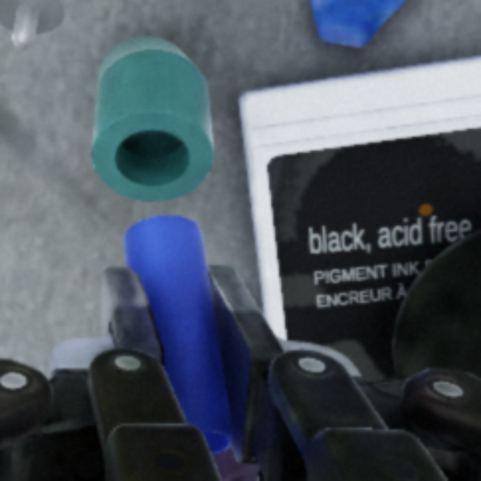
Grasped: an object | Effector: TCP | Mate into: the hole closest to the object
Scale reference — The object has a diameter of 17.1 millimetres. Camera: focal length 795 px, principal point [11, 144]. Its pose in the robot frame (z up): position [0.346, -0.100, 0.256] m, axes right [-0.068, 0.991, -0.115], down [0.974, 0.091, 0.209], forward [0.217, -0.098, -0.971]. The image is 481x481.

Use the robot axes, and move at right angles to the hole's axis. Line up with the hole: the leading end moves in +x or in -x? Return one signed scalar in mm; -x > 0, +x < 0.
-1.9
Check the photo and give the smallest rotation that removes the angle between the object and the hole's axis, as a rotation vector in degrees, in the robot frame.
[7, -11, -4]
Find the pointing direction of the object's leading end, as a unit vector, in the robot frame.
[-0.61, -0.14, -0.78]
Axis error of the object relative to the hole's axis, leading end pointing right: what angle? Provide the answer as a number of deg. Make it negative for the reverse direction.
-7
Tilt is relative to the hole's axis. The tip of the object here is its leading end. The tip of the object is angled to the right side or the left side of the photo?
It is angled to the left side.
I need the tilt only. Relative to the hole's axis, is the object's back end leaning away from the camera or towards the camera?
away
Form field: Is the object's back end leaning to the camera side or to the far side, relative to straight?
The back end leans 11° to the far side.
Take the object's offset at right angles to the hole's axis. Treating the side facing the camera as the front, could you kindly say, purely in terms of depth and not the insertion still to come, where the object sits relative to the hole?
In front of it
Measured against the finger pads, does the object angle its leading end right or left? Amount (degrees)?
left, 2°
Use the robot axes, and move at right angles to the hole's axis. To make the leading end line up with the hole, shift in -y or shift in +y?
-y
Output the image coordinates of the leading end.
[162, 236]
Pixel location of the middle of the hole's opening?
[152, 159]
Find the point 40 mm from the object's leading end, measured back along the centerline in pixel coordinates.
[189, 417]
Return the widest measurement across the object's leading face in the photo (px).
79 px
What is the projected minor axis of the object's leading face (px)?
42 px
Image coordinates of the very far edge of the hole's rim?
[152, 186]
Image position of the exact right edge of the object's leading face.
[201, 233]
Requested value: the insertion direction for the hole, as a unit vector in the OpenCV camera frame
[0.13, -0.64, 0.76]
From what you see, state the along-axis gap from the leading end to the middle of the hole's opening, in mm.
28.1 mm
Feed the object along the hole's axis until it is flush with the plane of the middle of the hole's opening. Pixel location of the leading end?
[161, 153]
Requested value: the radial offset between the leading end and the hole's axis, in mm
2.9 mm
